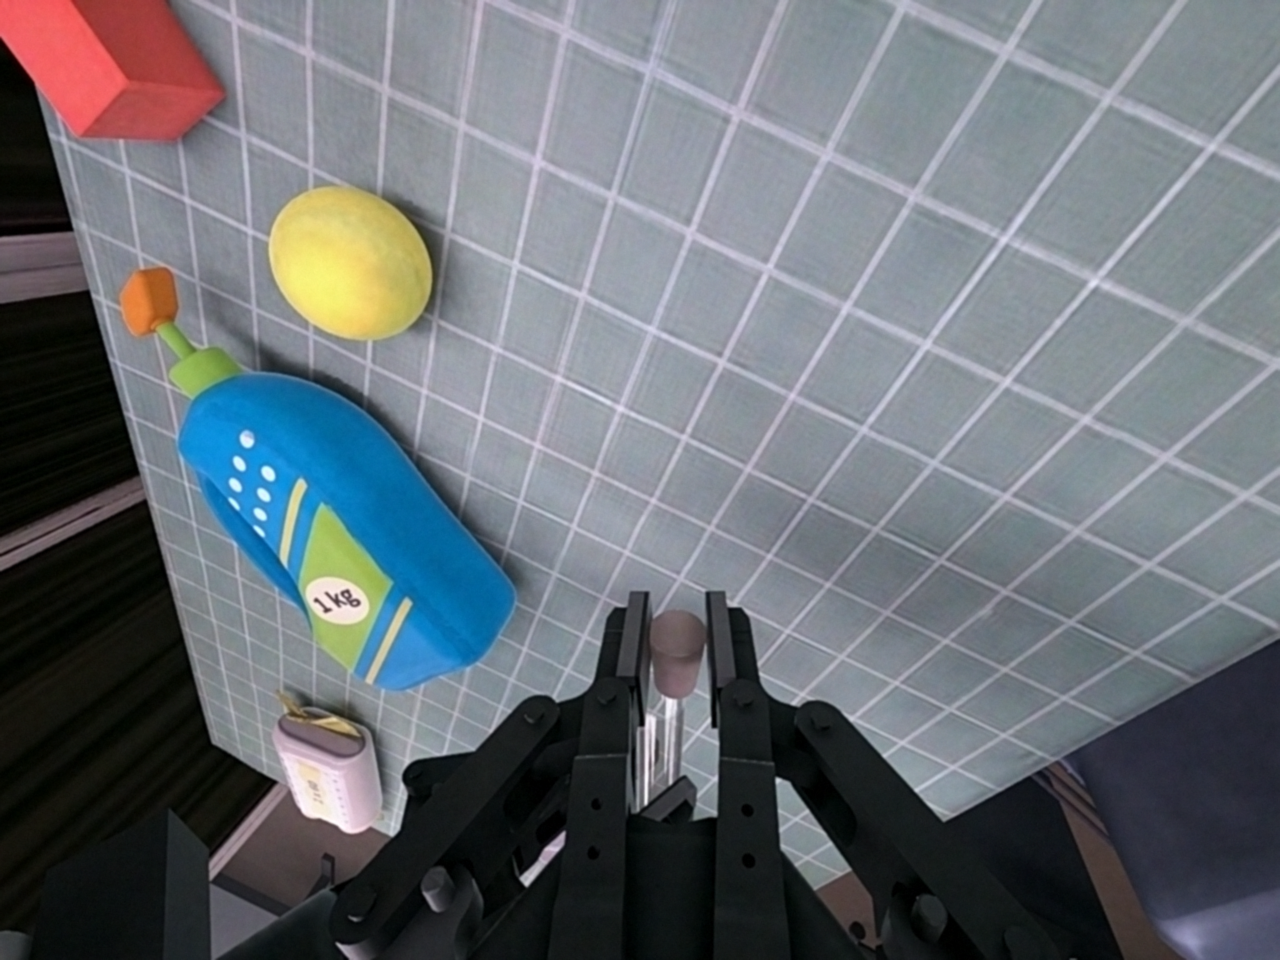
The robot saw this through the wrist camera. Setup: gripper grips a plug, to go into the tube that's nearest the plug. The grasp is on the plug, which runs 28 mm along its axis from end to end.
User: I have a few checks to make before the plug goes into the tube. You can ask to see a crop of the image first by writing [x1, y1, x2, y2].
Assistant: [600, 600, 760, 760]
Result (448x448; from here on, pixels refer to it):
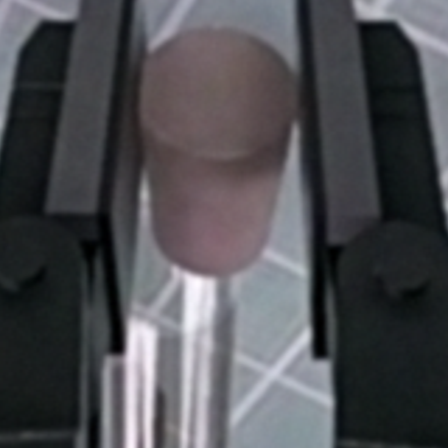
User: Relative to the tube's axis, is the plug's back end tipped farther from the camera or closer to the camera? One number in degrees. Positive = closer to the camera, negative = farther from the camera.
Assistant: 3
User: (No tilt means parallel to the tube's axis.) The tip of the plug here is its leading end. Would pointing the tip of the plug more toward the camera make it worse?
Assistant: No
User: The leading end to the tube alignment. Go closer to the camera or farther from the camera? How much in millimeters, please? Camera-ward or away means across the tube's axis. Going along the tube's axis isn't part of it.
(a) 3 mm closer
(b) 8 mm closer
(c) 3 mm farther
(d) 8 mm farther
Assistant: c
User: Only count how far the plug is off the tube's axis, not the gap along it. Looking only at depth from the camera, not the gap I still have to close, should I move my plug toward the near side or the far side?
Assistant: Toward the far side.
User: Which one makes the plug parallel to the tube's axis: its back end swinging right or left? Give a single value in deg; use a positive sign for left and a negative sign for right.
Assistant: 0
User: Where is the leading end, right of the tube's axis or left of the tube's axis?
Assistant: right
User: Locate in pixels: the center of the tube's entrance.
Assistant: (172, 266)
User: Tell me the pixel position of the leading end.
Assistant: (210, 226)
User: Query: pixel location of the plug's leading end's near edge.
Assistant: (208, 281)
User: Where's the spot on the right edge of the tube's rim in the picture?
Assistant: (234, 271)
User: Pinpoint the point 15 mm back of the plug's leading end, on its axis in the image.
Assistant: (213, 153)
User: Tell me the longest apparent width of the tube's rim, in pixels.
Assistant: 123
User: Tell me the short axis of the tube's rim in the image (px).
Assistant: 107
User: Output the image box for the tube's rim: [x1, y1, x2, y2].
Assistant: [110, 214, 234, 323]
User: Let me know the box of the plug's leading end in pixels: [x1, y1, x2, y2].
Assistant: [150, 174, 270, 281]
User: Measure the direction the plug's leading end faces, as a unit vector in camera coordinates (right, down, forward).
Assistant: [0.01, 0.82, 0.57]
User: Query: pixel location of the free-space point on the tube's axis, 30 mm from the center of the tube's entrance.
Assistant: (176, 116)
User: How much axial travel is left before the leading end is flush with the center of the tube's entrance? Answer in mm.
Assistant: 13 mm
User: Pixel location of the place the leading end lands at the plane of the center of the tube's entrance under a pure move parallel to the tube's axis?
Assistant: (207, 289)
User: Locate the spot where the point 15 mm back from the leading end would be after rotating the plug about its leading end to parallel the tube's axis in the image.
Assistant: (214, 148)
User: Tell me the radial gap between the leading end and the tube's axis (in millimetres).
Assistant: 6
